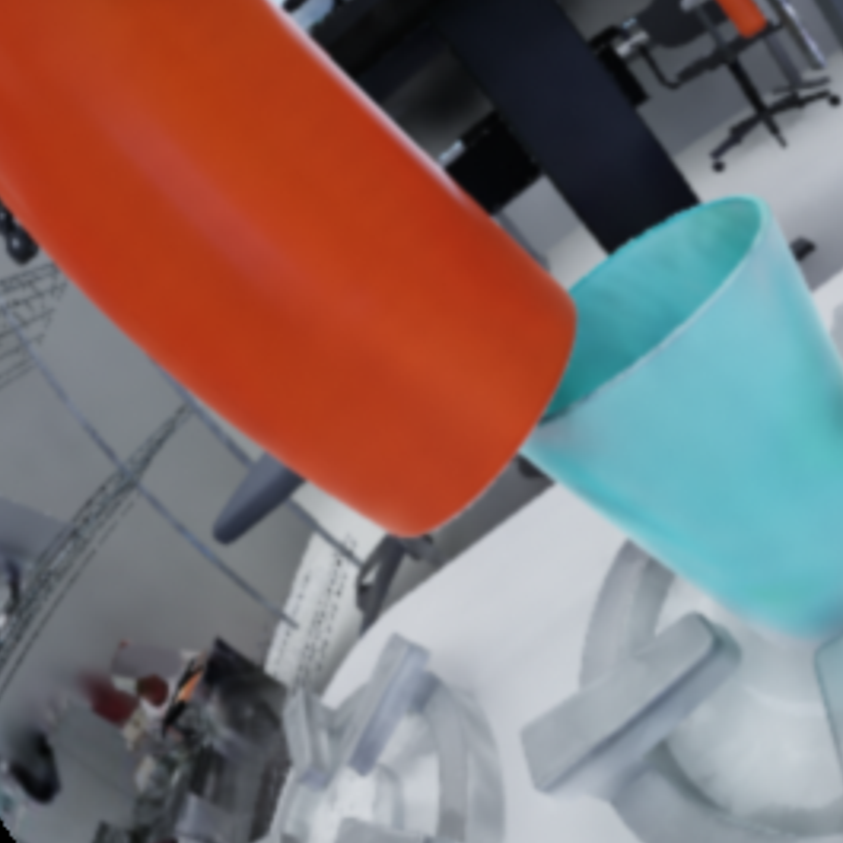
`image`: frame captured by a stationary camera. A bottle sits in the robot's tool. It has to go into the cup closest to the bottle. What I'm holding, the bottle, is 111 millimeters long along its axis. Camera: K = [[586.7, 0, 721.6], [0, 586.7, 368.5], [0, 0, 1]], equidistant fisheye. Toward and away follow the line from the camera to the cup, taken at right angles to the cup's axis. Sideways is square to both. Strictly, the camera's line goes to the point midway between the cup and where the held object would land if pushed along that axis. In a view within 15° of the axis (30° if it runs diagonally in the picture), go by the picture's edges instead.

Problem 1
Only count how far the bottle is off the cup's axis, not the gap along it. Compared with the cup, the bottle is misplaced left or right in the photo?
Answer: Left
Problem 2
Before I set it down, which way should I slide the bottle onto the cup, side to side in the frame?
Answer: Right
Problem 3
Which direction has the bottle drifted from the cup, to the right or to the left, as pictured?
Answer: It has drifted to the left.
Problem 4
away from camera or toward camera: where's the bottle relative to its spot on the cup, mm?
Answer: toward camera, 8.5 mm
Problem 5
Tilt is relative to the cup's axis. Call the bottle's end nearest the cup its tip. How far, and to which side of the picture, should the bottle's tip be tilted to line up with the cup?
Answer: 6° to the left
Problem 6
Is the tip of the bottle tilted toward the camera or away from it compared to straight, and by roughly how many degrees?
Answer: Away from the camera, 6°
